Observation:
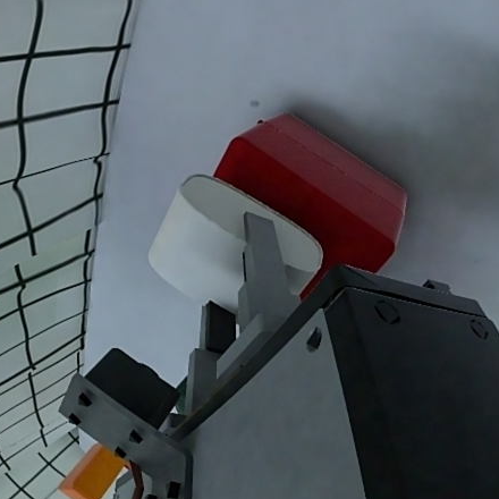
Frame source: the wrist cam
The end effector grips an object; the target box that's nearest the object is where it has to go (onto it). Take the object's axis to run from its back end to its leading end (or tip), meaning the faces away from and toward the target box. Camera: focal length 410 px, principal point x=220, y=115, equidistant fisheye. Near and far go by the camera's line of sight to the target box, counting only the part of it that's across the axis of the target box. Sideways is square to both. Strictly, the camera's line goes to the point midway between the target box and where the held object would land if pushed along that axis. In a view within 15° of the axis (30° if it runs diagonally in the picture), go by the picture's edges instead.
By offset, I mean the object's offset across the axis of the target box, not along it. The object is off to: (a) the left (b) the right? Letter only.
a

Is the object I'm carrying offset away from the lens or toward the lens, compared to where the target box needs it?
It's offset toward the lens.

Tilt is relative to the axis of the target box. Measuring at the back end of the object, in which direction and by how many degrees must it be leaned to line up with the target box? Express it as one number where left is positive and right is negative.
+9°

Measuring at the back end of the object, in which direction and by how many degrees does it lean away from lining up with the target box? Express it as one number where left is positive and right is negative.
-9°

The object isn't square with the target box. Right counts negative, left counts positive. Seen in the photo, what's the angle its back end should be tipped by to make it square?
9°
